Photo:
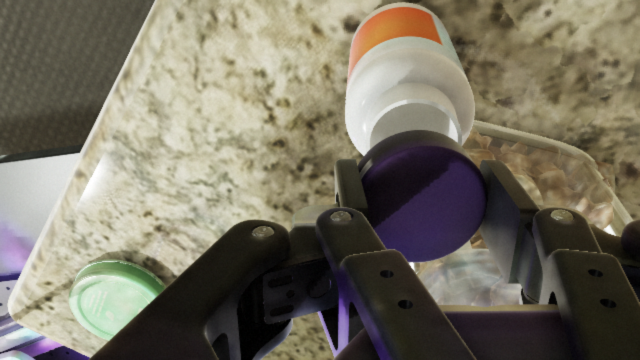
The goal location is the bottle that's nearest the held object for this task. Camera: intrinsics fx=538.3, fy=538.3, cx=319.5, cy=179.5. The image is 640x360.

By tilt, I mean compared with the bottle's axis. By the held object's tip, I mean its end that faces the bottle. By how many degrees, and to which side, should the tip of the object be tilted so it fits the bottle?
8° to the right

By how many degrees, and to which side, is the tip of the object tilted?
8° to the left

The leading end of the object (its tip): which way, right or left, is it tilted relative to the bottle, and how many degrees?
Left, 8°

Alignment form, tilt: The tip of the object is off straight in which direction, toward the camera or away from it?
The tip is off straight by 3° away from the camera.

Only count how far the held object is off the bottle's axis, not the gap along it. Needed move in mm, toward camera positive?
2.8 mm

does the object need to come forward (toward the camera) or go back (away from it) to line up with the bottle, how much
forward, 2.8 mm

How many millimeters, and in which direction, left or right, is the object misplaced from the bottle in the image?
2.1 mm, left
